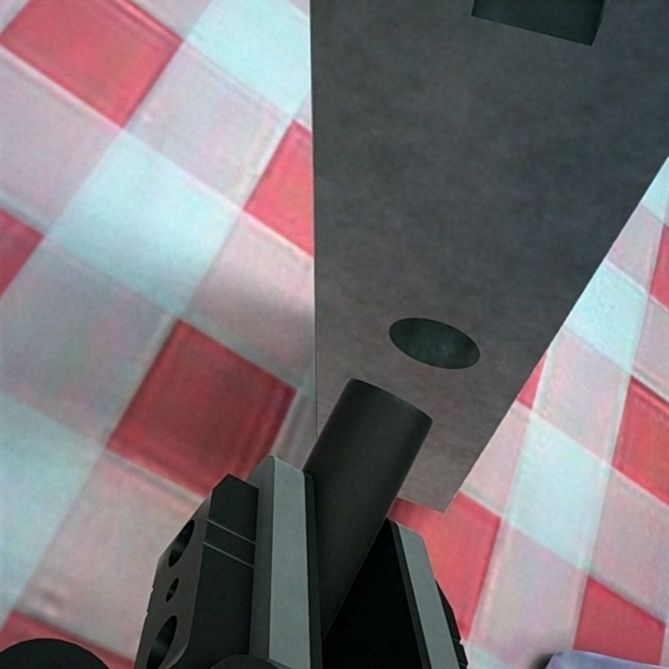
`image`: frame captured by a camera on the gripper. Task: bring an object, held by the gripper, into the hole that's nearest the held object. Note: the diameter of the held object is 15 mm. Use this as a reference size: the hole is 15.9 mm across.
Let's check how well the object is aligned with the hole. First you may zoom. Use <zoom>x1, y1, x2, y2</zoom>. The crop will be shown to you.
<zoom>230, 230, 610, 610</zoom>
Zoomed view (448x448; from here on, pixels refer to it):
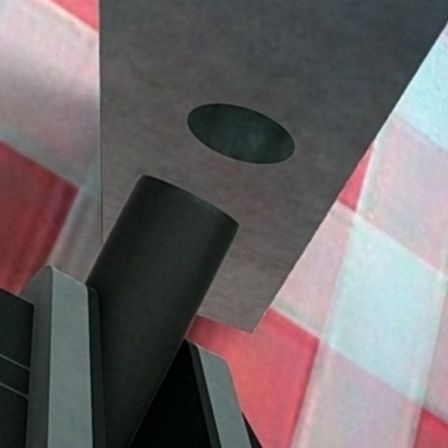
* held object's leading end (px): (189, 201)
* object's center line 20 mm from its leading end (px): (119, 339)
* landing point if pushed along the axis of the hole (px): (219, 113)
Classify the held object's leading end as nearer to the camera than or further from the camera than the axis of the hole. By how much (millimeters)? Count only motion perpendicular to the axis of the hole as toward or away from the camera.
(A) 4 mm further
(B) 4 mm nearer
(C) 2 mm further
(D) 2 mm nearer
B
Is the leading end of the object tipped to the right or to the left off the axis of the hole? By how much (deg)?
right, 8 degrees
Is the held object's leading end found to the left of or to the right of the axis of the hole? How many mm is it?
left, 4 mm
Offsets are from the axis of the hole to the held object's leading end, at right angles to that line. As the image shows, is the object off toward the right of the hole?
No
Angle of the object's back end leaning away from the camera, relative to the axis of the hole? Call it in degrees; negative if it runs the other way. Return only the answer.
15
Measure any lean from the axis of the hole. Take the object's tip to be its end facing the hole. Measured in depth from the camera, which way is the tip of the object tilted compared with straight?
Toward the camera
